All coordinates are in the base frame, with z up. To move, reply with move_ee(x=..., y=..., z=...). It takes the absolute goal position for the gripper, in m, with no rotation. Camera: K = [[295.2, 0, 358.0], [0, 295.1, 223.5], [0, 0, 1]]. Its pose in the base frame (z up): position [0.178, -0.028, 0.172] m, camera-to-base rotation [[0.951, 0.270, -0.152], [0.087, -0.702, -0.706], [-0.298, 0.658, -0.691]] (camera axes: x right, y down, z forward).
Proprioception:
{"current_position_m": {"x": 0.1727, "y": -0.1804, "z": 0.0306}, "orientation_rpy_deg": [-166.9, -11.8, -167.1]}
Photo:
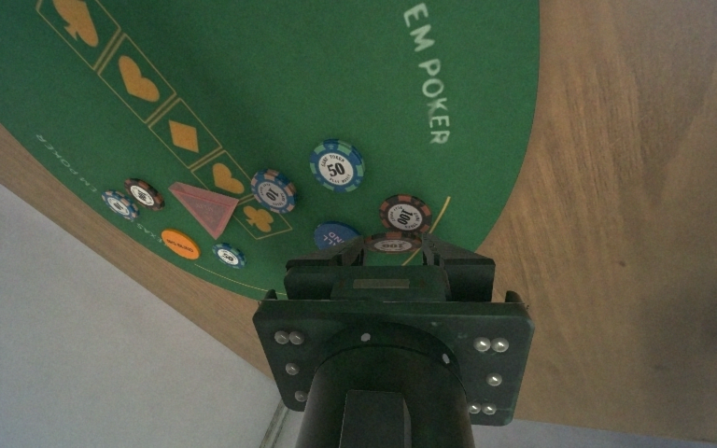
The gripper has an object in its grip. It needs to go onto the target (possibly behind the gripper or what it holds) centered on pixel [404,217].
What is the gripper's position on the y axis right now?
-0.1804
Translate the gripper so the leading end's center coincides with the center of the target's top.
move_ee(x=0.1758, y=-0.1798, z=0.0045)
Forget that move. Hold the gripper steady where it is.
move_ee(x=0.1727, y=-0.1804, z=0.0306)
